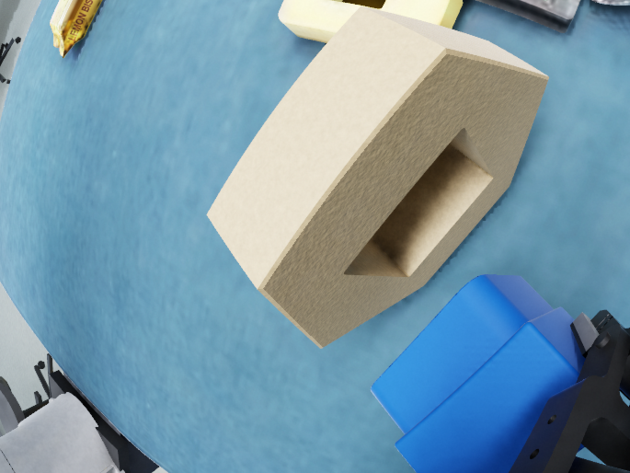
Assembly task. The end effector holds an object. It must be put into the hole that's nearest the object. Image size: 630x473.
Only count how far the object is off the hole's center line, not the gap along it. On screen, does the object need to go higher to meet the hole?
Yes
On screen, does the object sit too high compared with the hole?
No
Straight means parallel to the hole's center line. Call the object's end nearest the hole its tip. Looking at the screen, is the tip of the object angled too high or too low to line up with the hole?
Too high
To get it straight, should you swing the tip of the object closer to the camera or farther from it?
closer
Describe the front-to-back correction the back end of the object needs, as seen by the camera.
Leaning away from the camera
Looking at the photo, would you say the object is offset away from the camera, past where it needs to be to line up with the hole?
No
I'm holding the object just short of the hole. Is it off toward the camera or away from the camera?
It's off toward the camera.
